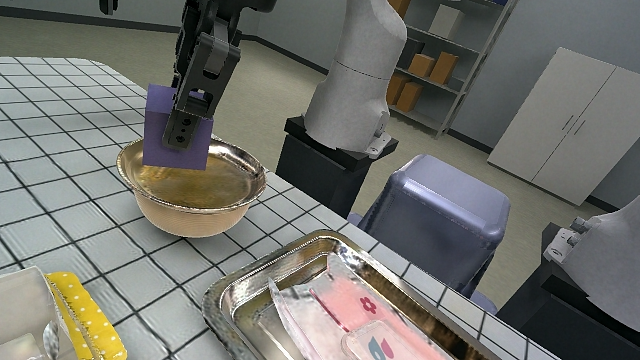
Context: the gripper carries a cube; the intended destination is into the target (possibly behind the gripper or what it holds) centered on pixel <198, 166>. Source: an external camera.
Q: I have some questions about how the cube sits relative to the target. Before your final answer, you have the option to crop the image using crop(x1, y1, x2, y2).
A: crop(0, 0, 360, 360)
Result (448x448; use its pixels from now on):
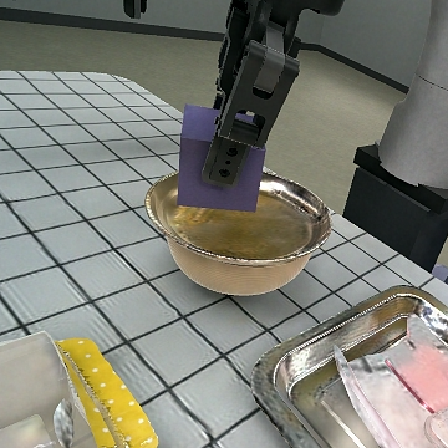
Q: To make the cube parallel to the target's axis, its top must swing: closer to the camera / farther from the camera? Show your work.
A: Leading end at (217, 189)
10 mm back along its center line: (219, 177)
If it were straight, that would be at (219, 177)
The difference has a component of 0.4 px closer to the camera
At about 0.65 px/mm, that's 0.4 / 0.65 = 0.6 mm
Its top leans asin(0.6 / 10) = 3° that way, so its leading end points farther from the camera
Answer: Farther
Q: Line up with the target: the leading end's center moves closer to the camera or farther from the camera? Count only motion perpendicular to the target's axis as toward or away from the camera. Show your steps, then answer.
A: Leading end at (217, 189), target at (247, 206)
Gap along the axis ≈ 17.5 mm
Pushed straight in, it lands at (215, 208)
Its miss has a component of 6.2 px closer to the camera
Scale that way ≈ 0.67 px/mm
Offset = 6.2 / 0.67 = 9.3 mm
Answer: Farther
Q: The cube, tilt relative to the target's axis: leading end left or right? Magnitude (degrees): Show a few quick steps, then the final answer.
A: Leading end at (217, 189)
10 mm back along its center line: (219, 177)
If it were straight, that would be at (219, 177)
The difference has a component of 0.2 px right
At about 1.49 px/mm, that's 0.2 / 1.49 = 0.1 mm
Its top leans asin(0.1 / 10) = 1° that way, so its leading end points left
Answer: Left, 1°
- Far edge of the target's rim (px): (250, 169)
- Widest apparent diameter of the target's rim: 178 px
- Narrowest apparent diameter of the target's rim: 90 px
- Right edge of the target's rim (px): (329, 217)
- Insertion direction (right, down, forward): [-0.30, 0.82, 0.48]
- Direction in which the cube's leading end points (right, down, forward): [-0.33, 0.79, 0.52]
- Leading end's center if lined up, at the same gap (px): (250, 187)
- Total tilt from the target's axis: 3°
